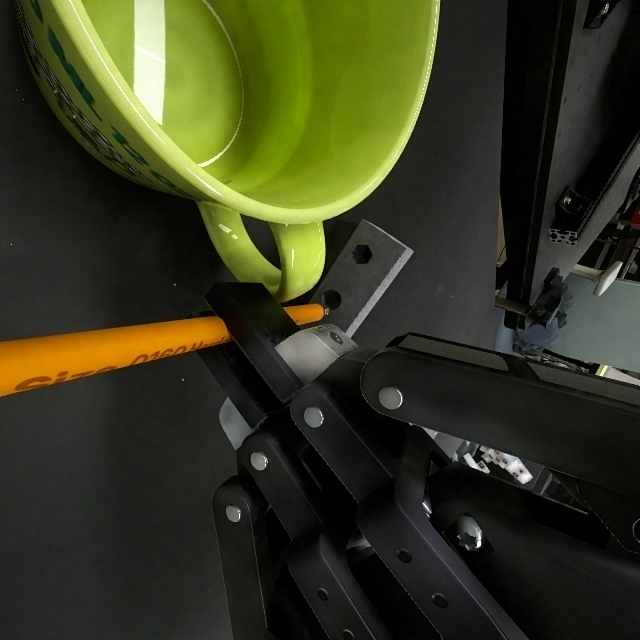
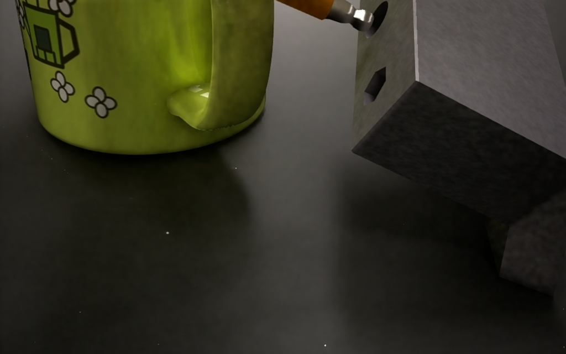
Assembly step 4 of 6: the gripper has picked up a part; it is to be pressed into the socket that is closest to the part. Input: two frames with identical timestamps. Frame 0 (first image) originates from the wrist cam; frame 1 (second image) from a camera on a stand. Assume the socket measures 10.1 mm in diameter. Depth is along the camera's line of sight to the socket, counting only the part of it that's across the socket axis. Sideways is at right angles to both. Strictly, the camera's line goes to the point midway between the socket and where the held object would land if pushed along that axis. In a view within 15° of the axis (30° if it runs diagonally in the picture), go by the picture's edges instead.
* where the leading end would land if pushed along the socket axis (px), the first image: (327, 309)
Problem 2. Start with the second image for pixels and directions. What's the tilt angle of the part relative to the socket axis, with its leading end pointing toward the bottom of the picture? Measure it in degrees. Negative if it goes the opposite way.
-4.7
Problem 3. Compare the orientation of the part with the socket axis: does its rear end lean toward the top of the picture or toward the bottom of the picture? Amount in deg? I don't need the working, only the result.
down, 4.7°
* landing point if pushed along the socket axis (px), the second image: (378, 28)
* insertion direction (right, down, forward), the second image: [0.88, 0.39, 0.28]
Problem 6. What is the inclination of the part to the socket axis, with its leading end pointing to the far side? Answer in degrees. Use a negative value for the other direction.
-3.5
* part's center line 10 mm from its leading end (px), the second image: (333, 7)
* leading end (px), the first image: (325, 310)
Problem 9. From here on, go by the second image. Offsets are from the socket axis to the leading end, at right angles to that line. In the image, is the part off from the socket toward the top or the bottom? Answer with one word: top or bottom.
bottom
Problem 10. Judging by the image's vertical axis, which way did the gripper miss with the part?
Down
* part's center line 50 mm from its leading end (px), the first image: (265, 321)
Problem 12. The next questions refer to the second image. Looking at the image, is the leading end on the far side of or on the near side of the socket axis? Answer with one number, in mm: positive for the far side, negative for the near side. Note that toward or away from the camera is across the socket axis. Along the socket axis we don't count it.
-5
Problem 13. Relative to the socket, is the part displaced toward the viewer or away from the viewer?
Toward the viewer
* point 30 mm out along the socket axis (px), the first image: (307, 308)
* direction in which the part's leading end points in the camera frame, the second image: [0.92, 0.34, 0.20]
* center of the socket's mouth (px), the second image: (376, 19)
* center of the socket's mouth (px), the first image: (331, 299)
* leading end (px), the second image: (370, 23)
